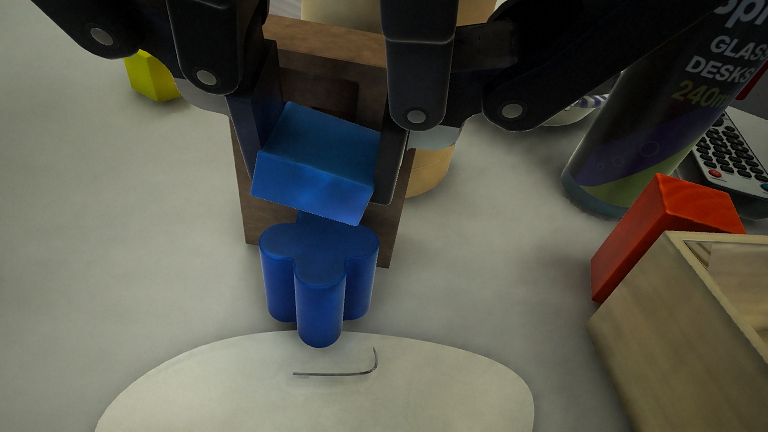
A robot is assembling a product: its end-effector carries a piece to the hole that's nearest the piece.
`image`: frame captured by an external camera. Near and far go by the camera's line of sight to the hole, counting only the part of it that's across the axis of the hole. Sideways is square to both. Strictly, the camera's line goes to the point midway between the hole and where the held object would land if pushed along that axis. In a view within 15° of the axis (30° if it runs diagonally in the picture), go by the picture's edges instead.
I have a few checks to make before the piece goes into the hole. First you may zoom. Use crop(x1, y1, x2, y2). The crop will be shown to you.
crop(210, 0, 500, 290)
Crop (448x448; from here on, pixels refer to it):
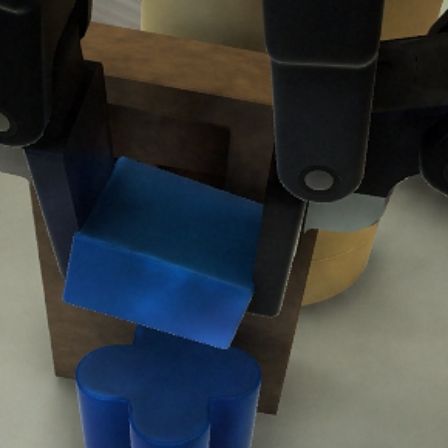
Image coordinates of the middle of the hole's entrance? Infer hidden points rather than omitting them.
(144, 155)
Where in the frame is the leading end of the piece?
(187, 211)
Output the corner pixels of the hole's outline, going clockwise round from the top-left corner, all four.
(57, 94), (231, 125), (222, 210), (65, 181)
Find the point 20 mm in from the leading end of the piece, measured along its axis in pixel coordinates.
(168, 265)
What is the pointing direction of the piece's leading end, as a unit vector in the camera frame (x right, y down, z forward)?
[0.09, -0.67, 0.73]
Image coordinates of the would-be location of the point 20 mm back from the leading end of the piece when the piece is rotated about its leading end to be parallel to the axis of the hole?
(166, 265)
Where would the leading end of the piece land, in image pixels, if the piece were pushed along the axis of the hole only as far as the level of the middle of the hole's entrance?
(196, 188)
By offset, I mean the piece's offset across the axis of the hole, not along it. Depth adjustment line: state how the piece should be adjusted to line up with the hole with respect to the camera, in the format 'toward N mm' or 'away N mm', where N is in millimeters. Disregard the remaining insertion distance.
toward 1.7 mm
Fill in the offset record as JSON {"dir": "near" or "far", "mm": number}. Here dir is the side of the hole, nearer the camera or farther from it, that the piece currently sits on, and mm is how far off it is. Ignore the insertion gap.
{"dir": "far", "mm": 1.7}
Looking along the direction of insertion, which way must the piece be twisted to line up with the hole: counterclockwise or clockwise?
counterclockwise
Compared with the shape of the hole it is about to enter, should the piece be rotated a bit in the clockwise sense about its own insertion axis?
No
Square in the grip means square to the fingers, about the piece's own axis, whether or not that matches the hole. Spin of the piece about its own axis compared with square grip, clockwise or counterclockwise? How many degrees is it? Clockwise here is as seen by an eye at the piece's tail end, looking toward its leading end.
10° clockwise
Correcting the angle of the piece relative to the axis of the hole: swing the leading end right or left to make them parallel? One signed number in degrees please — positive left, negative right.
-1
